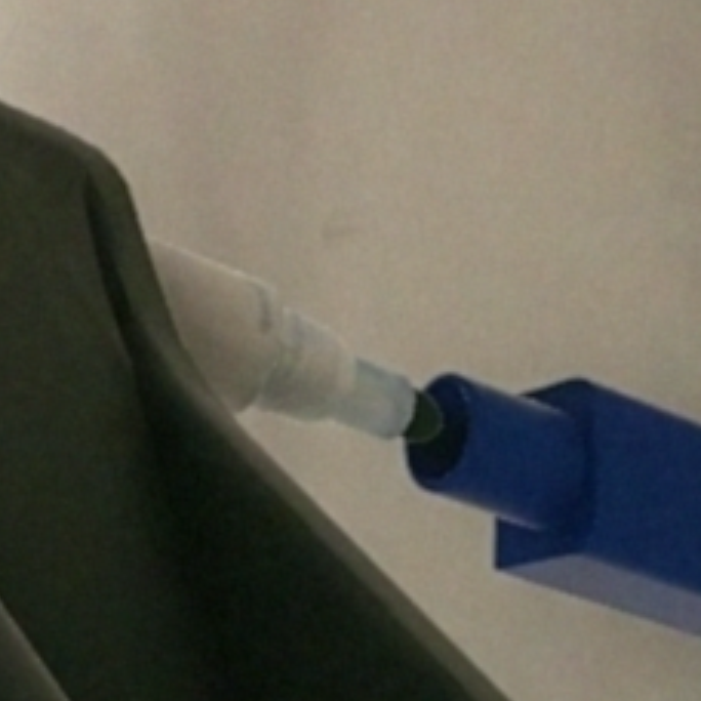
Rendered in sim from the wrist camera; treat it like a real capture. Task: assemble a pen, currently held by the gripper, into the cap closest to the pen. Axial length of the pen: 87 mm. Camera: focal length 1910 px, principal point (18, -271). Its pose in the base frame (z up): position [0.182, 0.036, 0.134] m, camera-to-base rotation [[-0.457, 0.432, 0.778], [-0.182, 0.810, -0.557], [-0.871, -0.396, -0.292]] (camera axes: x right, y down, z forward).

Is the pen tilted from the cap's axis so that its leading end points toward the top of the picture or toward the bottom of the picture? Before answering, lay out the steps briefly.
Leading end at (437, 424)
10 mm back along its center line: (317, 377)
If it were straight, that would be at (321, 382)
The difference has a component of 4.3 px toward the top of the picture
At about 14.86 px/mm, that's 4.3 / 14.86 = 0.3 mm
Its back end leans asin(0.3 / 10) = 2° that way, so its leading end points toward the bottom of the picture
Answer: down
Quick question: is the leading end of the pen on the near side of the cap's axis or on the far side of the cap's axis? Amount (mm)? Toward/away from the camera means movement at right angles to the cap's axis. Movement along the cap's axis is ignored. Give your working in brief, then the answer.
Leading end at (437, 424), cap at (438, 430)
Gap along the axis ≈ 5.9 mm
Pushed straight in, it lands at (503, 448)
Its miss has a component of 68.1 px to the near side
Scale that way ≈ 8.42 px/mm
Offset = 68.1 / 8.42 = 8.1 mm
Answer: 8.1 mm to the near side
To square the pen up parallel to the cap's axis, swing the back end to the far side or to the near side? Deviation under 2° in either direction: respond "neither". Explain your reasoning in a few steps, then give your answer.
If it were straight, the pen would be seen about 55° from end-on
It's seen about 59° from end-on
Its back end leans 59 - 55 = 4° to the far side, so its leading end points to the near side
Answer: near side
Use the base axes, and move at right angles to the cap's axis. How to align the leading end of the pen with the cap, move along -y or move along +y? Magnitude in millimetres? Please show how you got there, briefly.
Move toward the bottom of the picture ≈ 0.4 mm, along [0.34, 0.94, 0.00]
Move to the far side ≈ 8.1 mm, along [0.94, -0.34, 0.00]
y: 0.4 × 0.94 + 8.1 × -0.34 = -2.4 mm
Answer: 2.4 mm -y
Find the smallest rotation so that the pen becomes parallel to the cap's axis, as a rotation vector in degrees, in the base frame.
[-3, -3, 0]
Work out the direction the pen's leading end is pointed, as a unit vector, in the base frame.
[-0.06, 0.05, -1.00]
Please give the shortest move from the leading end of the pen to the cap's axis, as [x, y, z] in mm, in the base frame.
[7.8, -2.4, 0.0]
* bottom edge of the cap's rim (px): (425, 480)
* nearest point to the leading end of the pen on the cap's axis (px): (374, 408)
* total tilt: 4°
